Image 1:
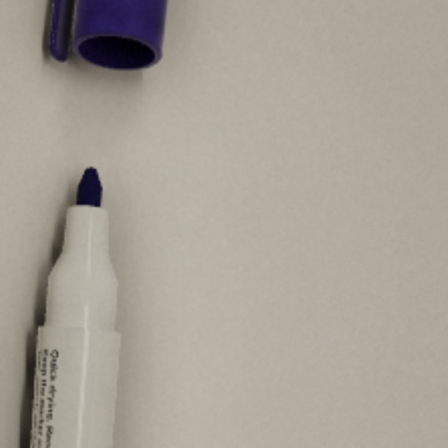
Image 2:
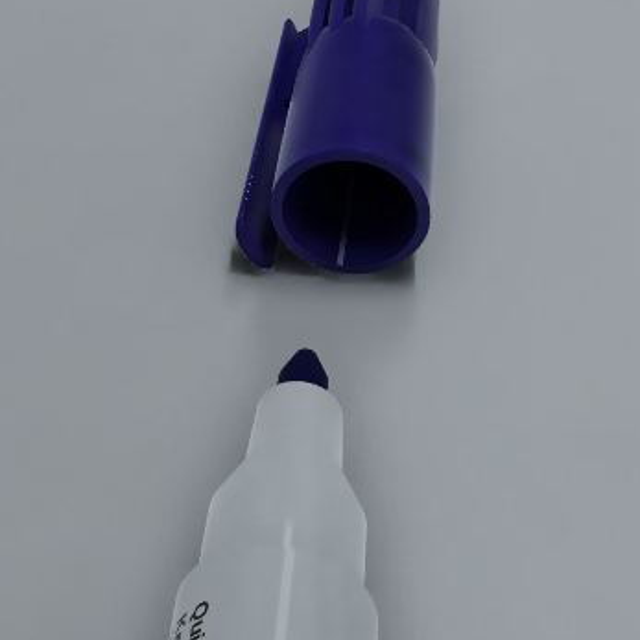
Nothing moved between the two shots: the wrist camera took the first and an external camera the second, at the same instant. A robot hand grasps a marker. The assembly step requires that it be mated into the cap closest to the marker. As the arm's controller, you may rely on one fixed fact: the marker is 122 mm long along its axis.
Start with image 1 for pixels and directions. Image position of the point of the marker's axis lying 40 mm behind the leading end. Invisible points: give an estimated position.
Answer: (75, 393)
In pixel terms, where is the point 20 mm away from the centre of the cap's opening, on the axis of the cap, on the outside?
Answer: (103, 175)
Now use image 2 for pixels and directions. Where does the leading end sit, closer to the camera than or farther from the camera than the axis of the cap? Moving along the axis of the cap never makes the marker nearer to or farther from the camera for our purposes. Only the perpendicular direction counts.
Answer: Farther
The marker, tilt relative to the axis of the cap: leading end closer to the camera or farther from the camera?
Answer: Farther
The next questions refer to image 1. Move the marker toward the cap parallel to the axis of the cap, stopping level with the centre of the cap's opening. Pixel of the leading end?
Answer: (103, 52)
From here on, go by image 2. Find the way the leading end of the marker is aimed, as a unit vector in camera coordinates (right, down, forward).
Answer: [0.11, -0.54, 0.84]
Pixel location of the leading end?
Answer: (306, 353)
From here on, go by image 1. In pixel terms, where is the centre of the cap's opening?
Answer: (116, 53)
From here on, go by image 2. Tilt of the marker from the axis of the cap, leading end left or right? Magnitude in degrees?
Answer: Left, 1°
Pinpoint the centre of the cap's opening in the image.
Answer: (349, 214)
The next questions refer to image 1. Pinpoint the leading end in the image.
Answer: (91, 166)
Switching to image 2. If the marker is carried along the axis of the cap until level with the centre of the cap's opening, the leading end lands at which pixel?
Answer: (326, 218)
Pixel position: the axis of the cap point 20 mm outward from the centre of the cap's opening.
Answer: (330, 360)
